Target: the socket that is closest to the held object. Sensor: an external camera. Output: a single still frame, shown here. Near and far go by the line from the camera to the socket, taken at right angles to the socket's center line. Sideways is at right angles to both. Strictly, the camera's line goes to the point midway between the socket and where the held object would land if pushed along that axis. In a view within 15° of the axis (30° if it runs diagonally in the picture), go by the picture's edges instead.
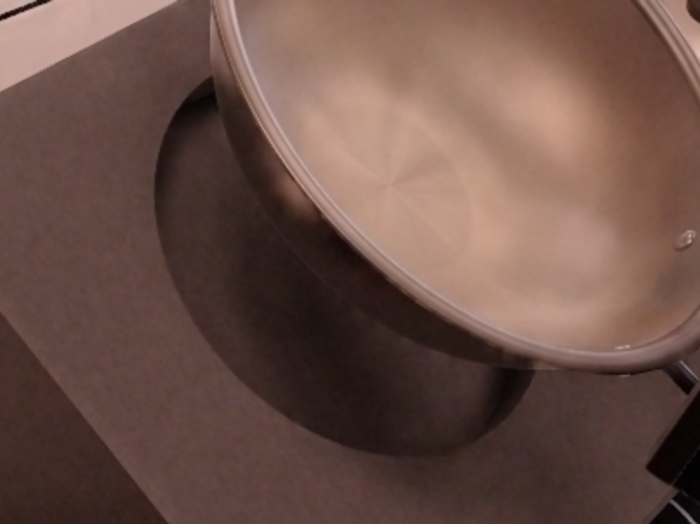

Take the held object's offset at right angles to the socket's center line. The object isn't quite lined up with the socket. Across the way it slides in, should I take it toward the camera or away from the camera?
away
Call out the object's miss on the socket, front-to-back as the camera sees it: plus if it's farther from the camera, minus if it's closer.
-5.9 mm
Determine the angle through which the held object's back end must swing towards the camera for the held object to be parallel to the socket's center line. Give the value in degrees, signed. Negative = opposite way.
5
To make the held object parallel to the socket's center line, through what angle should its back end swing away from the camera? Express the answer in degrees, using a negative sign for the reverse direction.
-5
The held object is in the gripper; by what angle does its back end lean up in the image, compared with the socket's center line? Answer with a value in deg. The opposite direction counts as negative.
1
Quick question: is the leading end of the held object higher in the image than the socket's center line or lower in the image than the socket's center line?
Higher
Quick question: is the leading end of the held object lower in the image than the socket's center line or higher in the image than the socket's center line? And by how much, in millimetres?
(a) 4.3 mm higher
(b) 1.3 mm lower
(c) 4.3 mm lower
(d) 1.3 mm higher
a
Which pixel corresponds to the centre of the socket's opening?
(360, 246)
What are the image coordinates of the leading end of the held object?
(386, 187)
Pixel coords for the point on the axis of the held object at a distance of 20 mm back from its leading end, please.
(459, 117)
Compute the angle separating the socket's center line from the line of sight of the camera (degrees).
43
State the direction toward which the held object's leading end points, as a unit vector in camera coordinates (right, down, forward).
[-0.54, 0.48, 0.69]
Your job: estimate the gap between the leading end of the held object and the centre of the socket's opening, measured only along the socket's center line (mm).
20.0
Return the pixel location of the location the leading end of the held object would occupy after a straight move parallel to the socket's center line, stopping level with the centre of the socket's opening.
(324, 244)
